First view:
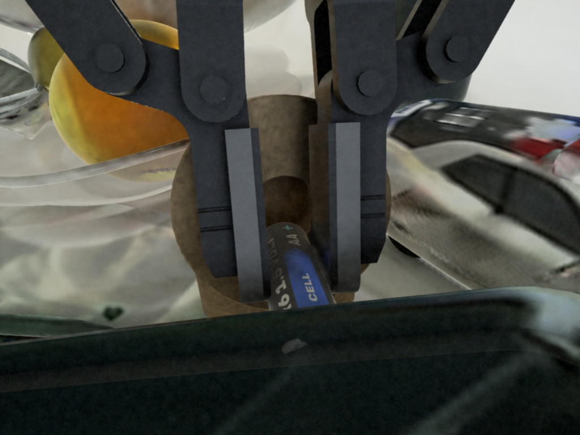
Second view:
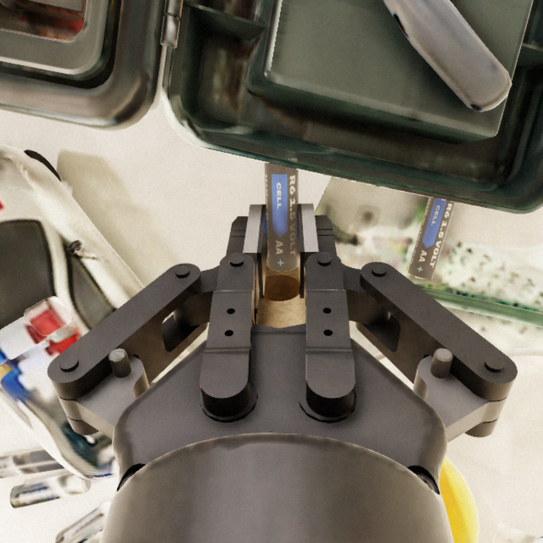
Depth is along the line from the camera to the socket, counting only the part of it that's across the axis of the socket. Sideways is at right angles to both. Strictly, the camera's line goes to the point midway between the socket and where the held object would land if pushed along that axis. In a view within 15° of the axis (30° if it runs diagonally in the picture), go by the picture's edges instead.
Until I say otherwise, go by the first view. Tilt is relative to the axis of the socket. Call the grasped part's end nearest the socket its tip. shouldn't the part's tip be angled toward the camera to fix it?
no

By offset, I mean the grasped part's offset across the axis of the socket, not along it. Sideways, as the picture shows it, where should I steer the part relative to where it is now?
Further right

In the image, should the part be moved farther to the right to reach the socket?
Yes

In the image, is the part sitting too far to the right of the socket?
No

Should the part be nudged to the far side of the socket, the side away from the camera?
No

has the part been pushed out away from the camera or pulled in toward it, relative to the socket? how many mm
pushed out away from the camera, 7.1 mm

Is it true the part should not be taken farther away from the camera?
Yes
